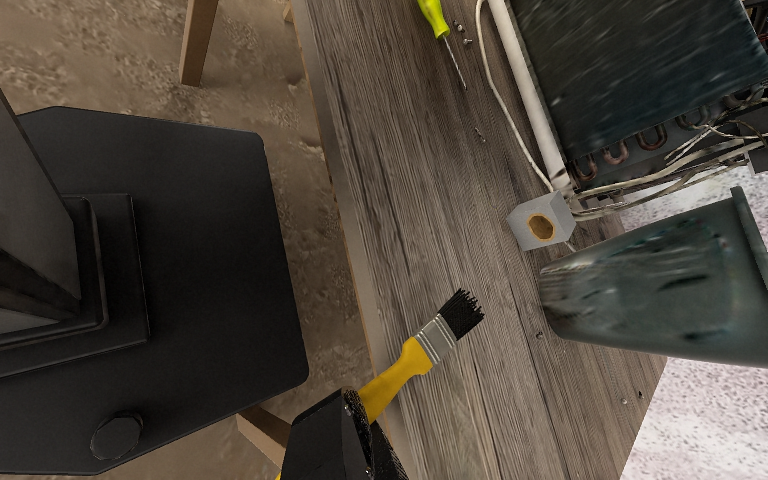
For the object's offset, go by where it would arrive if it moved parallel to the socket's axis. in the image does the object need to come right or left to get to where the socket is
right
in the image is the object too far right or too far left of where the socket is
too far left
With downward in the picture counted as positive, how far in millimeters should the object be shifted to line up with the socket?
+12 mm
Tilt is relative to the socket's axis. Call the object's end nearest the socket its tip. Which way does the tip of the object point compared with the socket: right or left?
Right
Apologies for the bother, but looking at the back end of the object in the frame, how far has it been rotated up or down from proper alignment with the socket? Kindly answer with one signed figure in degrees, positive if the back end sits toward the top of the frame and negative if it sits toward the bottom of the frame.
-10°
